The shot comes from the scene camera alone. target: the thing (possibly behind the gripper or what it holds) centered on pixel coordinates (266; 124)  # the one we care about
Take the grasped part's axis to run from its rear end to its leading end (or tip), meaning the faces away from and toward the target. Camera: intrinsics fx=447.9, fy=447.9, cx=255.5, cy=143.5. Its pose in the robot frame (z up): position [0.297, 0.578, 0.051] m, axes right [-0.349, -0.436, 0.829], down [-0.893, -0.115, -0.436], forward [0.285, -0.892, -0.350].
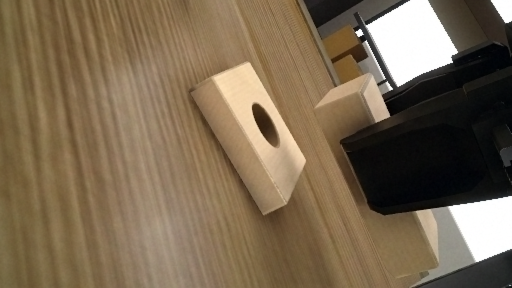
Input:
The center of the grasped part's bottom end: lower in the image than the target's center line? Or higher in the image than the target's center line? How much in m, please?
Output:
Lower, 0.031 m
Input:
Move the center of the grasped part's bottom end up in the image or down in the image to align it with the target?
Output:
Up
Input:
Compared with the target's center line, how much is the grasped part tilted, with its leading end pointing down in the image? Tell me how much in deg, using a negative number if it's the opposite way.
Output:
-4.8
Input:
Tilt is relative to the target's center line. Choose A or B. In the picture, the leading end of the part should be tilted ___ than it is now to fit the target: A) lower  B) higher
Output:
A
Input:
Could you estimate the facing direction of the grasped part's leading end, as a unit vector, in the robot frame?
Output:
[0.10, -0.05, -0.99]
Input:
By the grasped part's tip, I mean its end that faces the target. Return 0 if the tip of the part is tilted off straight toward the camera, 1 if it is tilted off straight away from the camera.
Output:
1
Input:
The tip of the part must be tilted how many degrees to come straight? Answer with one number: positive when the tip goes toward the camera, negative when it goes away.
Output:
+3.9°
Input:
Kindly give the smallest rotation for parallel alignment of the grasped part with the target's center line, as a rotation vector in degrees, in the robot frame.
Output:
[3, 6, 0]
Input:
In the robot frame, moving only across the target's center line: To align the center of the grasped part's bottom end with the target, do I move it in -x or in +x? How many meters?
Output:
+x, 0.030 m
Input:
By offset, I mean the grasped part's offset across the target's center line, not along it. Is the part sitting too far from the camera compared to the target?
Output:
Yes
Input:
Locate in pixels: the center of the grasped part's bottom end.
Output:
(357, 181)
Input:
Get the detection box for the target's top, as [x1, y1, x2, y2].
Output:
[210, 59, 307, 206]
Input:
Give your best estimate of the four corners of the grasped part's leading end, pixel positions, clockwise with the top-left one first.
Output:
(327, 90), (395, 236), (391, 282), (309, 110)
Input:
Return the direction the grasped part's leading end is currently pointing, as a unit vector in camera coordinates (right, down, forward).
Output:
[-0.84, 0.35, 0.42]
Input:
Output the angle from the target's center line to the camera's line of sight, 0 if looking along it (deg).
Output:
71.9 deg
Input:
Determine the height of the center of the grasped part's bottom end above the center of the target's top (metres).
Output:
0.019 m
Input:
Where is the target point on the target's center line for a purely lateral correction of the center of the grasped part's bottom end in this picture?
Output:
(314, 99)
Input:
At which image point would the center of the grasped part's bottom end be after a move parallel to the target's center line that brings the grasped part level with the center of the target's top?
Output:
(308, 203)
